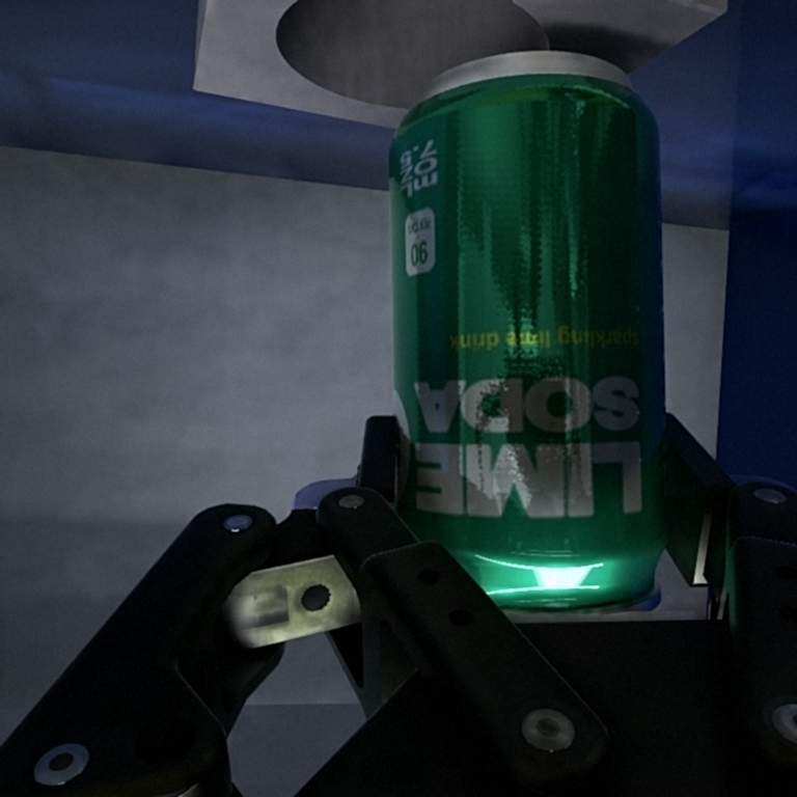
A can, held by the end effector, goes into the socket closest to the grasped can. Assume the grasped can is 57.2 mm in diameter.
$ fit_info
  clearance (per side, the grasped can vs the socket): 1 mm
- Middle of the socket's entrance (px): [412, 54]
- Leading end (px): [519, 101]
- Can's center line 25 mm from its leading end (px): [521, 216]
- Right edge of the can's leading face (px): [629, 97]
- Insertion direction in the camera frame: [0.06, -1.00, 0.00]
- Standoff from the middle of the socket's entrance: 9.6 mm
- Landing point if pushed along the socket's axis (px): [521, 58]

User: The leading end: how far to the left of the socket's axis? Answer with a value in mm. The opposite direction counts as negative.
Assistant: -23.9

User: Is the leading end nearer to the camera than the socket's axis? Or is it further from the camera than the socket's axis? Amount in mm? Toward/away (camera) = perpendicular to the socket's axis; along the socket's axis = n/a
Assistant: 0.0 mm

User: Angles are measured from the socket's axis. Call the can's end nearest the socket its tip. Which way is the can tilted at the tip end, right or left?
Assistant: Left

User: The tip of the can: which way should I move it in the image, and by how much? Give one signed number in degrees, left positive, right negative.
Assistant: -4.5°

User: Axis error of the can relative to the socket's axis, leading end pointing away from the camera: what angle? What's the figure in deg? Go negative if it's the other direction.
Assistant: 0.2
